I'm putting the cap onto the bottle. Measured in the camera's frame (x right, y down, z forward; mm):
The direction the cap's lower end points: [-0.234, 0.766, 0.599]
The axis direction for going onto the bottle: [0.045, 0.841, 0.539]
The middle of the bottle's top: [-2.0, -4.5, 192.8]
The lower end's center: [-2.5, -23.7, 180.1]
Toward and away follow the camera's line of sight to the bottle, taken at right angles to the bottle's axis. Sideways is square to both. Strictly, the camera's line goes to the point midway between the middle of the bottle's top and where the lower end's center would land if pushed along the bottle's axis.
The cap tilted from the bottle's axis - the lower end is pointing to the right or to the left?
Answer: left
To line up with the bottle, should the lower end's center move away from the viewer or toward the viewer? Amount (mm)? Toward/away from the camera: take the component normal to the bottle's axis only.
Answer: 0.4 mm away
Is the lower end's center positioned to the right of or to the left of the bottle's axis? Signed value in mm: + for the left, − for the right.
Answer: -0.5
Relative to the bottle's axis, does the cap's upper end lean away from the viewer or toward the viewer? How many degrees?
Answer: 6° toward
